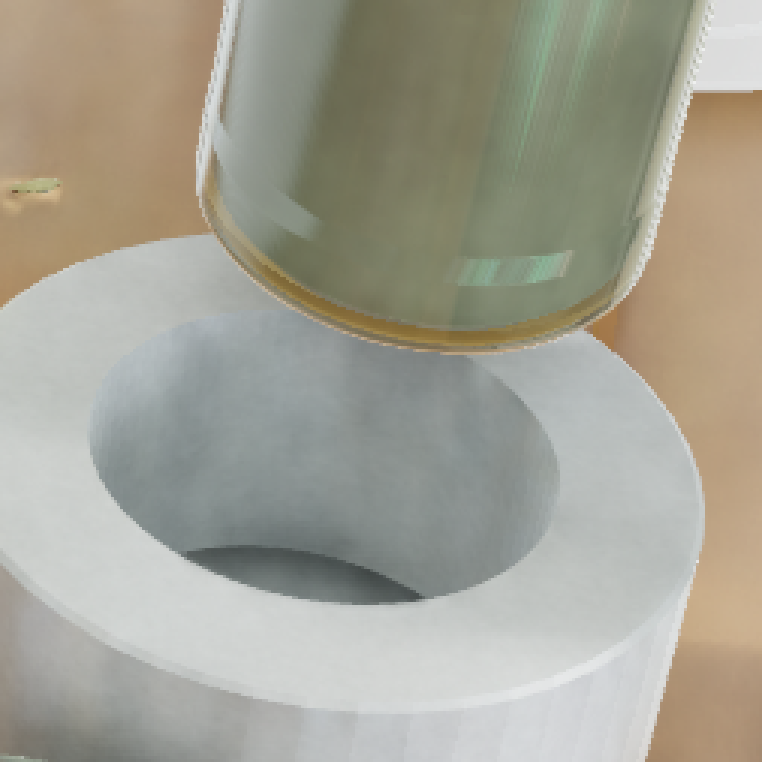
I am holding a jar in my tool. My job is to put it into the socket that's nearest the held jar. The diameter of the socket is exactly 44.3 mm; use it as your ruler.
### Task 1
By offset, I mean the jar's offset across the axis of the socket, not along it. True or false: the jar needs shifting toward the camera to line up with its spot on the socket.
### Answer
True
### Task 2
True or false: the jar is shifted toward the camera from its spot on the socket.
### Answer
False
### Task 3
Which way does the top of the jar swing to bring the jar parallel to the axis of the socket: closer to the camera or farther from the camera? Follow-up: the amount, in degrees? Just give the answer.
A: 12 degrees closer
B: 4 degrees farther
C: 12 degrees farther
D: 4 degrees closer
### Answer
B
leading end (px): (419, 215)
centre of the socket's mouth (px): (324, 450)
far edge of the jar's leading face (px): (443, 85)
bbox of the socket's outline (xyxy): [88, 309, 559, 605]
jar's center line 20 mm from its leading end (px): (458, 44)
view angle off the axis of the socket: 53 degrees
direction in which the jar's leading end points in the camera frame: [-0.12, 0.72, 0.69]
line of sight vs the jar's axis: 53 degrees
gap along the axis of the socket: 13.5 mm
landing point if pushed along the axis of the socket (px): (397, 330)
